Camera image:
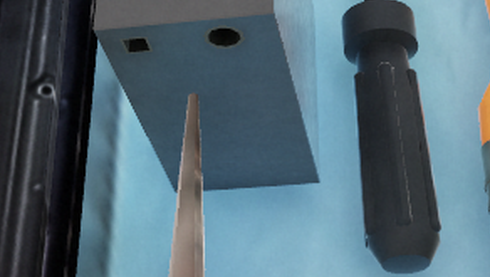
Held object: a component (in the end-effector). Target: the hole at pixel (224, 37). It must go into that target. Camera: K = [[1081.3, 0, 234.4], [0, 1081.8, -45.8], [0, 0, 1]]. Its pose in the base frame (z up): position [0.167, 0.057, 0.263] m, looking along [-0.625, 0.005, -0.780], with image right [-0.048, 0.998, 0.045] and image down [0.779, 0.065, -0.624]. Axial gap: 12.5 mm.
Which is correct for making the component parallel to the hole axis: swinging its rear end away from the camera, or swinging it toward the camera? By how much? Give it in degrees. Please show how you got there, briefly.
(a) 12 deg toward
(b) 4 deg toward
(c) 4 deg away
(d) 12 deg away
Leading end at [193, 96]
30 mm back along its center line: [189, 215]
If it were straight, that would be at [187, 233]
The difference has a component of 14.4 px toward the camera
At about 2.3 px/mm, that's 14.4 / 2.3 = 6.3 mm
Its rear end leans asin(6.3 / 30) = 12° that way, so its leading end points away from the camera
Final answer: d
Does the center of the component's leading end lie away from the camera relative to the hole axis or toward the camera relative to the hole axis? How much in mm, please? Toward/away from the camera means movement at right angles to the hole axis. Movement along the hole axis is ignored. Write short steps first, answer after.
Leading end at [193, 96], hole at [224, 37]
Gap along the axis ≈ 12.5 mm
Pushed straight in, it lands at [196, 45]
Its miss has a component of 9.3 px away from the camera
Scale that way ≈ 2.65 px/mm
Offset = 9.3 / 2.65 = 3.5 mm
Final answer: Away, 3.5 mm
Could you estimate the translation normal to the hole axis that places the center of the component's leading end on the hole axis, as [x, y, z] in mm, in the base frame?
[-0.2, 5.8, 3.6]
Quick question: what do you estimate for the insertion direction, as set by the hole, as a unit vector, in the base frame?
[-1.00, -0.03, 0.00]
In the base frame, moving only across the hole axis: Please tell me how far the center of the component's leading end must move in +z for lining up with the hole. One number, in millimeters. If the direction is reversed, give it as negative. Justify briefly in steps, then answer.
Move right ≈ 5.9 mm, along [-0.03, 1.00, 0.01]
Move away from the camera ≈ -3.5 mm, along [0.00, 0.01, -1.00]
z: 5.9 × 0.01 + -3.5 × -1.0 = 3.6 mm
Final answer: 3.6
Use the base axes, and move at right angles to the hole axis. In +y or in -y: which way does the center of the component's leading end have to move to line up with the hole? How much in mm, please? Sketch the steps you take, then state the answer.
Move right ≈ 5.9 mm, along [-0.03, 1.00, 0.01]
Move away from the camera ≈ -3.5 mm, along [0.00, 0.01, -1.00]
y: 5.9 × 1.0 + -3.5 × 0.01 = 5.9 mm
Final answer: +y, 5.9 mm
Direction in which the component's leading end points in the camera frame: [0.00, -0.63, 0.77]
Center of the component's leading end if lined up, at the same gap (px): [222, 88]
